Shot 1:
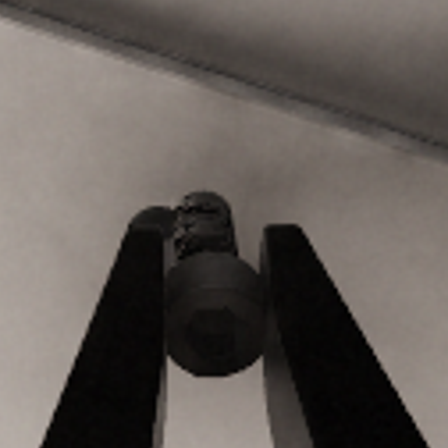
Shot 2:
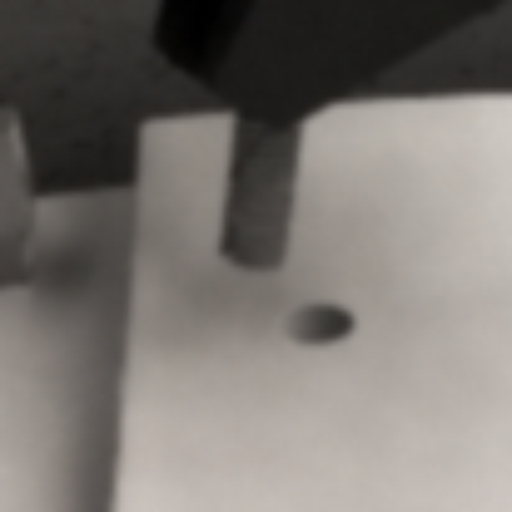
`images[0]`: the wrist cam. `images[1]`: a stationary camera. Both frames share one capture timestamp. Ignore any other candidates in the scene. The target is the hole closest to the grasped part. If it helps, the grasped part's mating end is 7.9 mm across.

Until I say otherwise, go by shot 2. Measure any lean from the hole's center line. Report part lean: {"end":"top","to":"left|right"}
{"end":"top","to":"right"}
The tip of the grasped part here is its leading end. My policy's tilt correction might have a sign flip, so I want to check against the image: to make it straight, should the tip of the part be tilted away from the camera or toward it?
The tip should be tilted away from the camera.
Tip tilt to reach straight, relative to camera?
5.9° away from the camera.
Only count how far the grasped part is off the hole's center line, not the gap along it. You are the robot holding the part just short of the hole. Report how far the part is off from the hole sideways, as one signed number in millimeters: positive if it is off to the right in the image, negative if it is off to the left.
-6.9 mm
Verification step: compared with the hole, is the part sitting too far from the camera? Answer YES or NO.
YES
